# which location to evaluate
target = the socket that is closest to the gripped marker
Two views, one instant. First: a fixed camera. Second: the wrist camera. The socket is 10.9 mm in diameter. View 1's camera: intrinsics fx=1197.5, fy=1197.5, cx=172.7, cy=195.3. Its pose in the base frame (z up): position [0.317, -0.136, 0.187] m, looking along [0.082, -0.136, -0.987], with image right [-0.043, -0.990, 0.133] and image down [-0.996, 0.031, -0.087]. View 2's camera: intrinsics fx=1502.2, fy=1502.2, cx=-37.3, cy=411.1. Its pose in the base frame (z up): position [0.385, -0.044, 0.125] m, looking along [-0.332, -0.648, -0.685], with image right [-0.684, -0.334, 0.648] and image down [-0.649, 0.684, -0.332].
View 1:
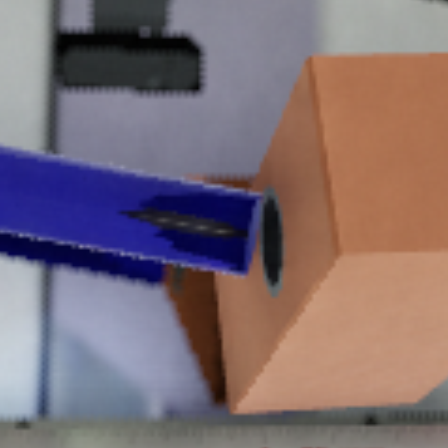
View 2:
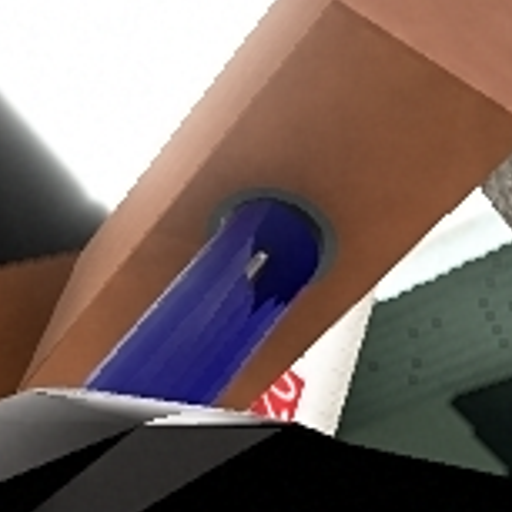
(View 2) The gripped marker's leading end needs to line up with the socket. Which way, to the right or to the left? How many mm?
0.3 mm left

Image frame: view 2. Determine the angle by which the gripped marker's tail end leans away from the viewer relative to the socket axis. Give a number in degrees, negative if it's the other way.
-4.4

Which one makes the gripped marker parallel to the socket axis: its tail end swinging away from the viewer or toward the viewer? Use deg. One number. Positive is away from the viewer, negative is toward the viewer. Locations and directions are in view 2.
4.4

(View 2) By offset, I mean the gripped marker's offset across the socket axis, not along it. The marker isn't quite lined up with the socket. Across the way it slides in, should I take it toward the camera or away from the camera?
away

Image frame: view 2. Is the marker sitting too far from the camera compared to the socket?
No

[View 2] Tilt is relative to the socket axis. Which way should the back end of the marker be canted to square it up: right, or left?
It should be canted right.

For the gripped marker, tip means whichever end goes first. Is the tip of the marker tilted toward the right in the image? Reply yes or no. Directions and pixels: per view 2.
yes
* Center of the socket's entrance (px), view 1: (271, 241)
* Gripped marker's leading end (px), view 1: (252, 235)
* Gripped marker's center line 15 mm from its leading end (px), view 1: (128, 212)
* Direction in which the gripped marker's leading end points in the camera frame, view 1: [0.98, 0.18, 0.04]
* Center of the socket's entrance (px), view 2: (270, 241)
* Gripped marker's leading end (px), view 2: (272, 245)
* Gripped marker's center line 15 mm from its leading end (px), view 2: (210, 321)
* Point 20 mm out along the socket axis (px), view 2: (228, 371)
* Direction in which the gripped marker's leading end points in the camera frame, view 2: [0.53, -0.55, 0.65]
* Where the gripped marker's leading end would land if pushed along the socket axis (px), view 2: (277, 230)
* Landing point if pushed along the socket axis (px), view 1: (273, 234)

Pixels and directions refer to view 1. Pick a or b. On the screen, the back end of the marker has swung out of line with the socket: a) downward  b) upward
b
